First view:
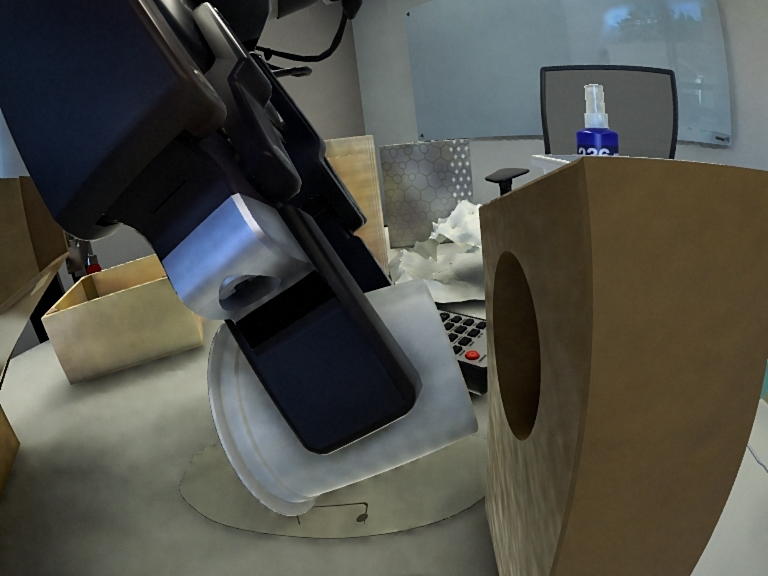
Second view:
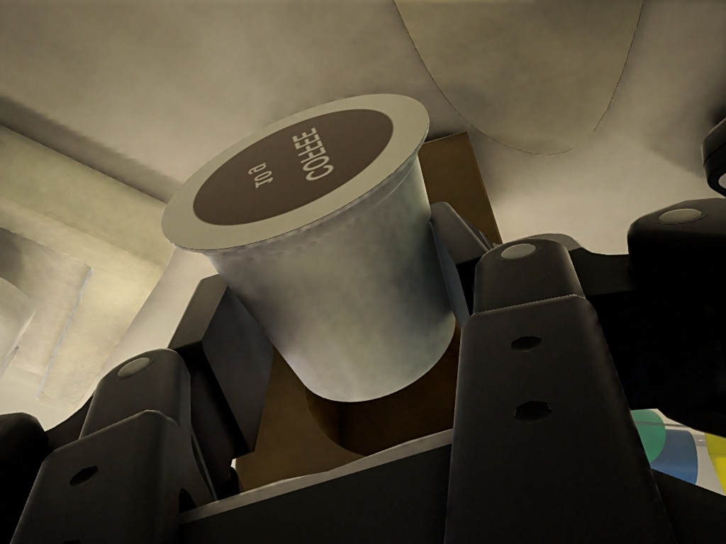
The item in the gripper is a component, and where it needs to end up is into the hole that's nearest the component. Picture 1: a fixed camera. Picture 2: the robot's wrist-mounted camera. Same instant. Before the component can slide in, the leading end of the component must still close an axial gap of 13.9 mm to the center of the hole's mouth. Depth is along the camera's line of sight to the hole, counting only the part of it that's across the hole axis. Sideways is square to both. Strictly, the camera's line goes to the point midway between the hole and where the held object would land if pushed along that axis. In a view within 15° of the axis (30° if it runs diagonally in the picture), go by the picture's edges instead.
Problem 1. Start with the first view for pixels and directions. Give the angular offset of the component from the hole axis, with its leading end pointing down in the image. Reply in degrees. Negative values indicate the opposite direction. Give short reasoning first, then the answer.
Leading end at (451, 353)
30 mm back along its center line: (327, 396)
If it were straight, that would be at (319, 361)
The difference has a component of 35.6 px down in the image
At about 4.28 px/mm, that's 35.6 / 4.28 = 8.3 mm
Its rear end leans asin(8.3 / 30) = 16° that way, so its leading end points up in the image
Final answer: -16

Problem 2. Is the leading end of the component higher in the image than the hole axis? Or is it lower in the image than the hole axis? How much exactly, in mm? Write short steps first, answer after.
Leading end at (451, 353), hole at (511, 346)
Gap along the axis ≈ 13.9 mm
Pushed straight in, it lands at (511, 347)
Its miss has a component of 1.8 px down in the image
Scale that way ≈ 4.42 px/mm
Offset = 1.8 / 4.42 = 0.4 mm
Final answer: 0.4 mm lower

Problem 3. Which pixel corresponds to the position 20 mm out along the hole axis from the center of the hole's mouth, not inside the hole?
(423, 354)

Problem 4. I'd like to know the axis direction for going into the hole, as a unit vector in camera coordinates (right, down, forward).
[0.99, -0.08, -0.10]

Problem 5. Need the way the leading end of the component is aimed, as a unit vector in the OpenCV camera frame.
[0.93, -0.35, -0.07]

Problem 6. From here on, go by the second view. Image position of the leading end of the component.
(374, 337)

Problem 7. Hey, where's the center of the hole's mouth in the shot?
(390, 369)

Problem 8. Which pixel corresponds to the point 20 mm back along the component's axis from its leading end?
(341, 267)

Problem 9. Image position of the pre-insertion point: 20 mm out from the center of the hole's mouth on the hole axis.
(367, 324)

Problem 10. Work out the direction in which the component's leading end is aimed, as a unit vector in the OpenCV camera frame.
[0.35, 0.77, 0.54]

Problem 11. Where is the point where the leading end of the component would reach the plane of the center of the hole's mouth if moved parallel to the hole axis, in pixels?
(389, 367)
